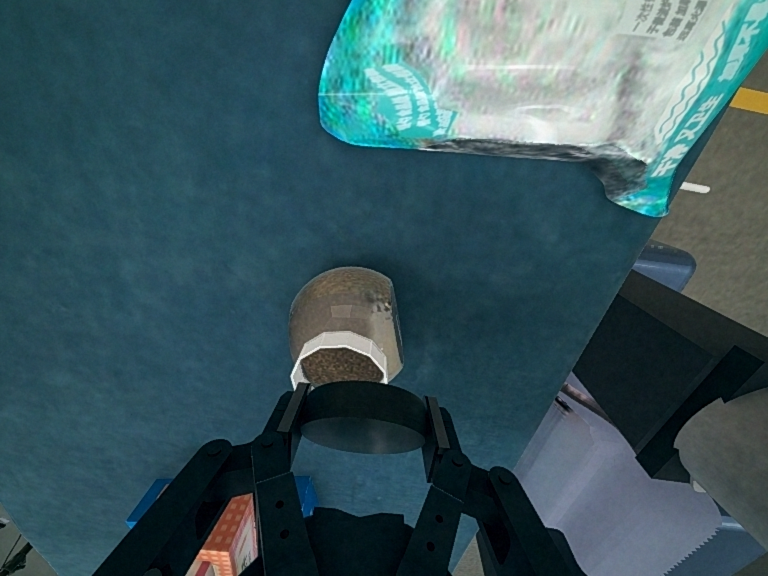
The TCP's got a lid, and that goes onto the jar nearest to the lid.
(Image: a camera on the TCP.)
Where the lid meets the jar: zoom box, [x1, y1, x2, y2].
[190, 270, 490, 570]
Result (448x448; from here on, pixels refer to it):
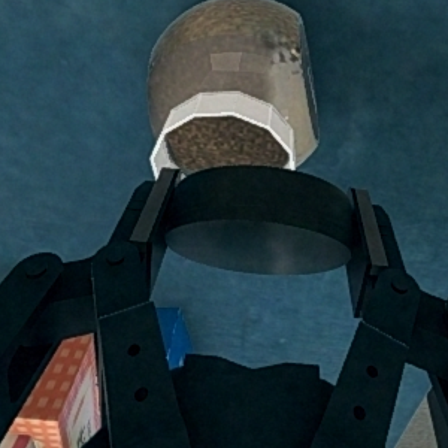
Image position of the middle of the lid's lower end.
[263, 202]
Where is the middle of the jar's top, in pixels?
[223, 170]
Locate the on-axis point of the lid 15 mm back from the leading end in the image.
[258, 245]
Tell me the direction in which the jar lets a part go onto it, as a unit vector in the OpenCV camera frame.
[0.02, -0.44, 0.90]
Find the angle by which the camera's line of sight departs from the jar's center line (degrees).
46°
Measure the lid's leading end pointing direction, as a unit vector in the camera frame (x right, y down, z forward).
[0.06, -0.74, 0.67]
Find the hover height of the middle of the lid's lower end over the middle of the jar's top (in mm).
13.9 mm
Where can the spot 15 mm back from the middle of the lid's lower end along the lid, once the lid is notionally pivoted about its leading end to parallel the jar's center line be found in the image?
[259, 238]
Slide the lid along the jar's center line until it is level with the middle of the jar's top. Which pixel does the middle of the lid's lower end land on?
[265, 174]
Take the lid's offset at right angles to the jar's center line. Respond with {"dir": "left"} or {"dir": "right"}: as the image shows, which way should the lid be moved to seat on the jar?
{"dir": "left"}
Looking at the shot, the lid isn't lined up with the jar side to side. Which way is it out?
Right
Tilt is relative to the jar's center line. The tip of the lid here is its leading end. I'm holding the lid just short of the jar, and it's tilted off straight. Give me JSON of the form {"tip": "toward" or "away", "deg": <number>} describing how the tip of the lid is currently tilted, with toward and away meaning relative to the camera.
{"tip": "toward", "deg": 21}
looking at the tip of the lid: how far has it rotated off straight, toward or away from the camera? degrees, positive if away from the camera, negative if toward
-21°
